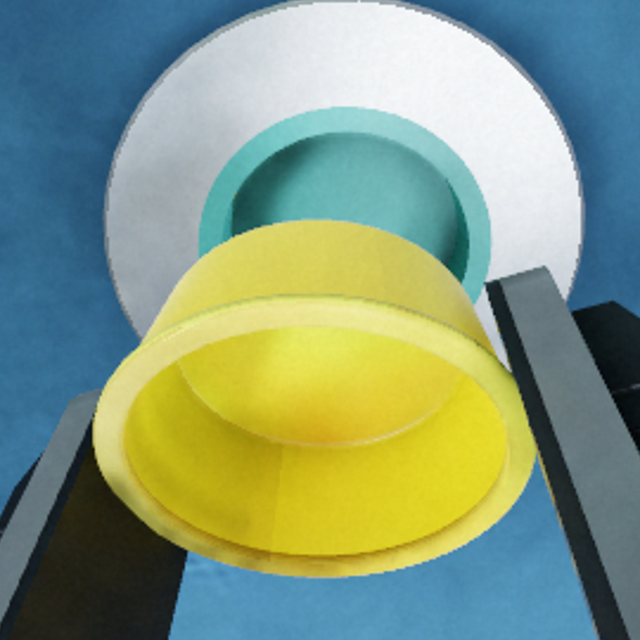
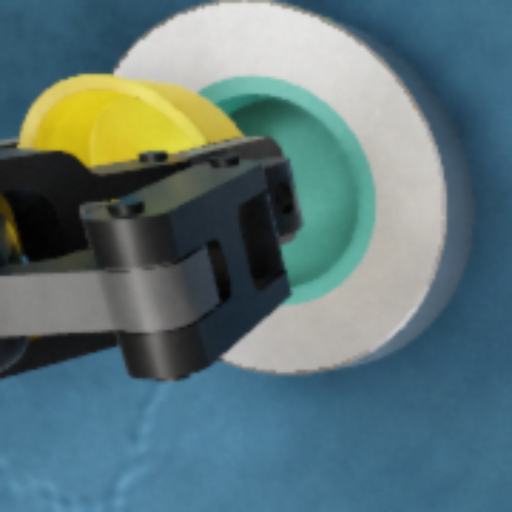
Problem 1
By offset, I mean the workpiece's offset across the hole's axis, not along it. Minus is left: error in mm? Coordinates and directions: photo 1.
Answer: -4.1 mm
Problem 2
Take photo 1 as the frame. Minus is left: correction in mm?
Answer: 4.1 mm
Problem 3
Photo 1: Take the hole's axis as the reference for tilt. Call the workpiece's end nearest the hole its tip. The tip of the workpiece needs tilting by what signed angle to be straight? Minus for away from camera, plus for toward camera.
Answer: -13°
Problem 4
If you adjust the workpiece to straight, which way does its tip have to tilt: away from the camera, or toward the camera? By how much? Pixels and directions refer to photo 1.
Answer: Away from the camera, 13 degrees
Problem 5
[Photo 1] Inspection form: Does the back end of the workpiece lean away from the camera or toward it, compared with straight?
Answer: The back end leans 13° away from the camera.
